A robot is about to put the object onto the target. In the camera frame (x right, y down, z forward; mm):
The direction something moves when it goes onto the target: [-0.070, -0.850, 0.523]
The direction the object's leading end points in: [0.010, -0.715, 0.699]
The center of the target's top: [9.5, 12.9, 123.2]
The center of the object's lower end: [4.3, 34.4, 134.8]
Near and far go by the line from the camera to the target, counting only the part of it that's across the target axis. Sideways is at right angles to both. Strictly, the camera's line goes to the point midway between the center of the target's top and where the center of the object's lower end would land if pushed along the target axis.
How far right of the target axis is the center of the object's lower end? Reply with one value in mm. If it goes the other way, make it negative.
-8

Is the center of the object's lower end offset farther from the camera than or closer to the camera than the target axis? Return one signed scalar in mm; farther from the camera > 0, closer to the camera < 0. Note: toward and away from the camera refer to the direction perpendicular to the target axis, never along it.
+21

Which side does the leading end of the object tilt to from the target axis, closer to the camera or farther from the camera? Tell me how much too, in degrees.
Farther, 13°

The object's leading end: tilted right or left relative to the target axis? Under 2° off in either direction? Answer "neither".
Right
